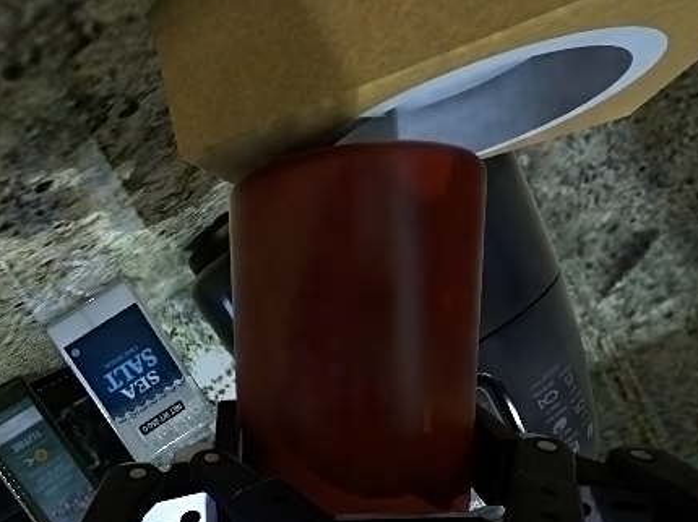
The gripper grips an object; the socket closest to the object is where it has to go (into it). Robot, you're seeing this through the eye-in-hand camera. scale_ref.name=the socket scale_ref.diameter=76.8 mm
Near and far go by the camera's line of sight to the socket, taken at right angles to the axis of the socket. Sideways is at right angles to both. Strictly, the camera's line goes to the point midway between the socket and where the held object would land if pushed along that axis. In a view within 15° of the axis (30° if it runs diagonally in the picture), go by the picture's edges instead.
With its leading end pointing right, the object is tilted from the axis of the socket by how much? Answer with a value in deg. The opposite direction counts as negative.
9.3
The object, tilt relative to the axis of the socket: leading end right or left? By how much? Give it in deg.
right, 9.3°
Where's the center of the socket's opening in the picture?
(453, 131)
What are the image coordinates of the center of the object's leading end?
(348, 178)
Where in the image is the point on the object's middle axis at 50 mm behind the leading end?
(348, 347)
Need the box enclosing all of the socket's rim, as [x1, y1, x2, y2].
[318, 45, 631, 181]
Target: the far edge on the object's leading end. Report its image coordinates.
(361, 201)
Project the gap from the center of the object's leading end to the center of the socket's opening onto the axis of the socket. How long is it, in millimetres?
5.7 mm
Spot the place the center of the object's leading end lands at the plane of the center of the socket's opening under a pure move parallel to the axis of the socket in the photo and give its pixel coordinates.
(345, 158)
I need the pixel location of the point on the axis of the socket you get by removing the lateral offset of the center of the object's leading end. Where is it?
(456, 151)
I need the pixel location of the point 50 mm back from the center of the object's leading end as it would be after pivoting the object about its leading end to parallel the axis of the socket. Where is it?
(375, 344)
